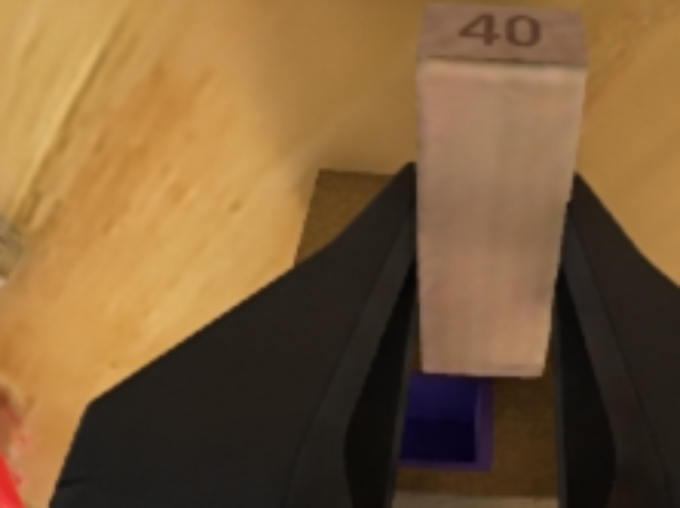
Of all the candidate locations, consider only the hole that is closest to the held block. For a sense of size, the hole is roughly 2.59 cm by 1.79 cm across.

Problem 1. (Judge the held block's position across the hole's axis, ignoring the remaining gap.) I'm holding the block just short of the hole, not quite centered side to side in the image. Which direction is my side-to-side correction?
Leftward.

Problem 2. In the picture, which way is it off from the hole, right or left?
right

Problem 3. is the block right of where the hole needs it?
yes

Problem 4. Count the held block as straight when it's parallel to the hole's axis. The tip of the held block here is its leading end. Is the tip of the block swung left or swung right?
It's swung right.

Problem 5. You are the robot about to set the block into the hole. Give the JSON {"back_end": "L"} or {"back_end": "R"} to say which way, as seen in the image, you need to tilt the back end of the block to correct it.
{"back_end": "R"}

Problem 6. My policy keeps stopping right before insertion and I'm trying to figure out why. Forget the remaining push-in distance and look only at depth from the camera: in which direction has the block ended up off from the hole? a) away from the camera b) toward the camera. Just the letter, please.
a

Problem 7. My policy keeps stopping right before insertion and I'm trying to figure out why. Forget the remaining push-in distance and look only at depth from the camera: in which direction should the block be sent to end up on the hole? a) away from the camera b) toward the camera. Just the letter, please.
b
